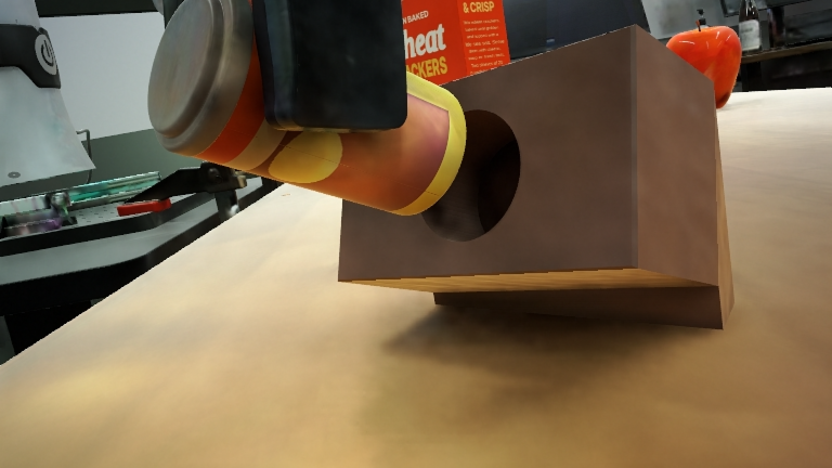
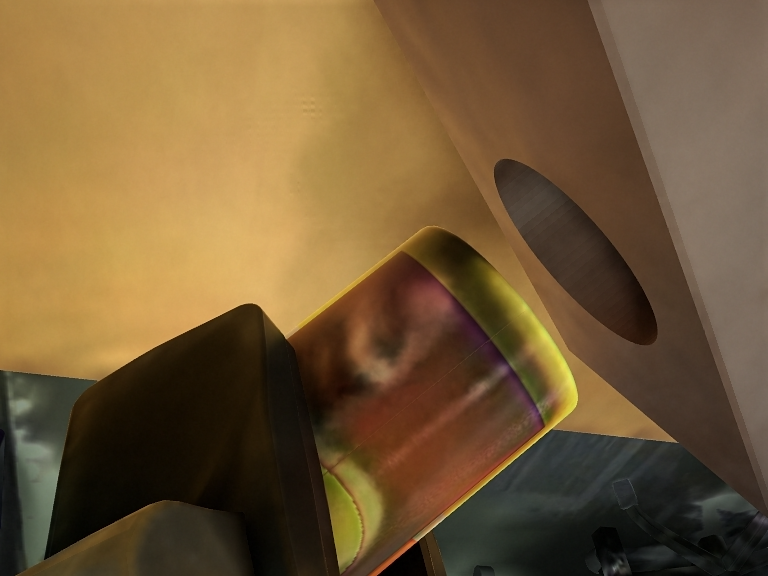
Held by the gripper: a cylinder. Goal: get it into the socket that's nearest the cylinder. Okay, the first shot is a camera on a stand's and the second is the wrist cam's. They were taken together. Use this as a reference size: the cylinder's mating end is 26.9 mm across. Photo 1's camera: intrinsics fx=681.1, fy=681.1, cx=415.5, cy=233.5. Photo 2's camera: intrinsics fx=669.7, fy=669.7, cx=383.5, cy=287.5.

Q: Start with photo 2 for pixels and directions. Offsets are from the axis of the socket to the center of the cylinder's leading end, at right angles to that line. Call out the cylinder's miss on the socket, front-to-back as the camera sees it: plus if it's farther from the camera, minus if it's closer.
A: -3.4 mm

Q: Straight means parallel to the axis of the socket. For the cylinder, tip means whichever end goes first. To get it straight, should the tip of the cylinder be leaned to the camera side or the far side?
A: Lean it 5° to the camera side.

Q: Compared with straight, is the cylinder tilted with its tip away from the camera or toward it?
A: It's tilted with its tip away from the camera.
